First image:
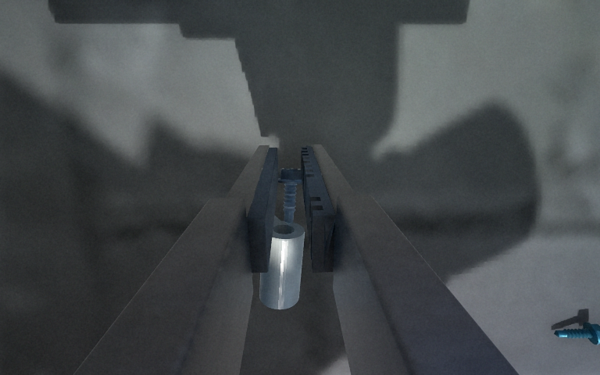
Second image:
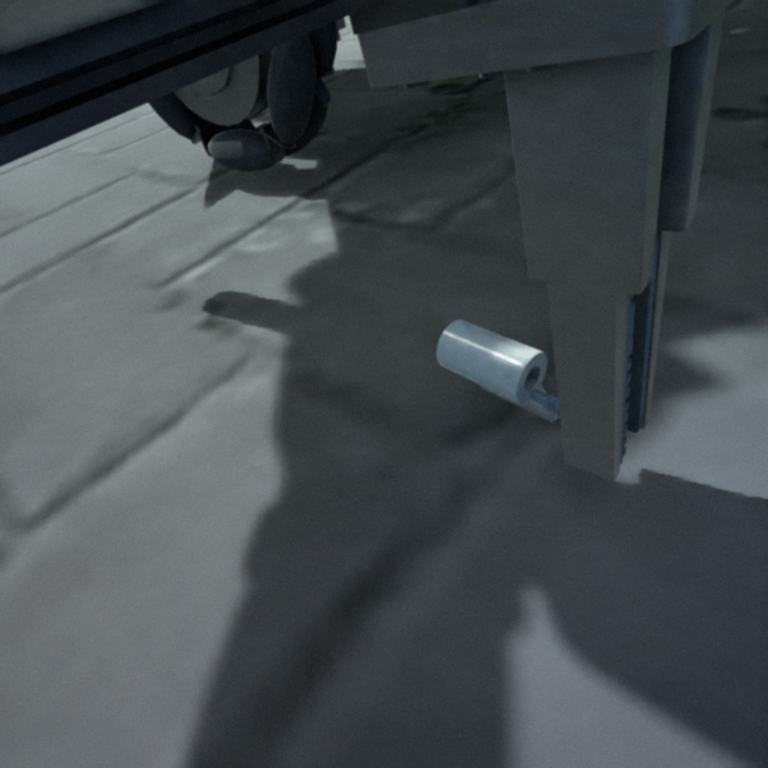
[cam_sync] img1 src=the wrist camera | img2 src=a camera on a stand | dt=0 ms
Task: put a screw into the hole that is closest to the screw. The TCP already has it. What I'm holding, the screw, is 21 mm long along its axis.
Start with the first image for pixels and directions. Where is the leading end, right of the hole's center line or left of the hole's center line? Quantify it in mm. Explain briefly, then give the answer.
Leading end at [288, 225], hole at [283, 229]
Gap along the axis ≈ 0.0 mm
Pushed straight in, it lands at [288, 225]
Its miss has a component of 4.6 px right
Scale that way ≈ 2.76 px/mm
Offset = 4.6 / 2.76 = 1.7 mm
Answer: Right, 1.7 mm
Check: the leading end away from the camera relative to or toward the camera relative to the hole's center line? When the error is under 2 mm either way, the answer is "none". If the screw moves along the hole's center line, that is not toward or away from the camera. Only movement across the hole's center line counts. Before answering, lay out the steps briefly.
The first image: leading end at [288, 225], hole at [283, 229]
The second image: leading end at [528, 391], hole at [532, 378]
Let g be the gap along the axis, d the offset away from the first image's camera, and s the offset to the right in the first image
s ≈ 1.6 mm
In the first image it looks 1.7 mm out along the axis: 0.9 g + 0.43 d = 1.7
In the second image it looks 3.7 mm across the axis (down is positive): 0.66 d + 0.75 s = 3.7
Solving: g = 0.1 mm, d = 3.8 mm
Answer: Away
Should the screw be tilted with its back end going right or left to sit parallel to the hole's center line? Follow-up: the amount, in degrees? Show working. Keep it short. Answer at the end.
Leading end at [288, 225]
20 mm back along its center line: [291, 171]
If it were straight, that would be at [292, 172]
The difference has a component of 0.9 px left
At about 2.82 px/mm, that's 0.9 / 2.82 = 0.3 mm
Its back end leans asin(0.3 / 20) = 1° that way, so its leading end points right
Answer: Right, 1°
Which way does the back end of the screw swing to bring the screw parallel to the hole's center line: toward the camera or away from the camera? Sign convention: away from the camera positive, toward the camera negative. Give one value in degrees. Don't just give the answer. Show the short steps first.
Leading end at [288, 225]
20 mm back along its center line: [291, 171]
If it were straight, that would be at [292, 172]
The difference has a component of 2.0 px away from the camera
At about 0.64 px/mm, that's 2.0 / 0.64 = 3.1 mm
Its back end leans asin(3.1 / 20) = 9° that way, so its leading end points toward the camera
Answer: -9
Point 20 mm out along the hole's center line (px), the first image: [287, 174]
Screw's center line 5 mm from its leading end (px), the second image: [544, 400]
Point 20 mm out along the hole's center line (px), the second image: [602, 408]
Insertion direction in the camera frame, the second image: [-0.70, -0.39, 0.60]
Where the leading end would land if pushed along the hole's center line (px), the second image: [528, 391]
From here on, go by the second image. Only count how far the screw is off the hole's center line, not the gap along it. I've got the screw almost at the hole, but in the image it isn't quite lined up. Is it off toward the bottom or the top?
bottom
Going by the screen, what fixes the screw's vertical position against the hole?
Bring it higher
